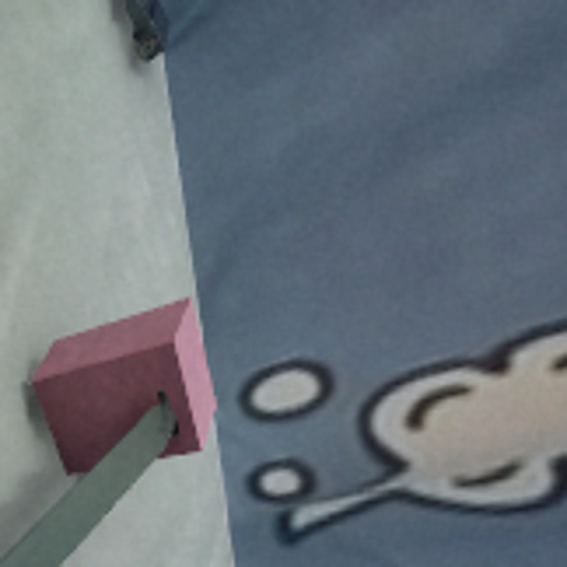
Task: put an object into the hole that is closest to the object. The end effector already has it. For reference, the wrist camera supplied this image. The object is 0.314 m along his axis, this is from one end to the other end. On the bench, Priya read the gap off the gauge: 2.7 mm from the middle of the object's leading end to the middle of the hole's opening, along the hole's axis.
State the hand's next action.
Swing the object's rear end 11 degrees right and 7 degrees away from the camera, pivoting on its leading end. Then push it straight in.
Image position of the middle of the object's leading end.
[167, 419]
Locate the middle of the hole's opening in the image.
[169, 413]
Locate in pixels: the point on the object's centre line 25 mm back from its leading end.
[128, 461]
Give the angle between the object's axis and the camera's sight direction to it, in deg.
27
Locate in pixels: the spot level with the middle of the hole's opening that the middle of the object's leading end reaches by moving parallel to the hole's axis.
[169, 414]
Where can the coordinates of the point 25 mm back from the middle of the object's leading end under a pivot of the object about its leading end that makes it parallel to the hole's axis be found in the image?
[146, 478]
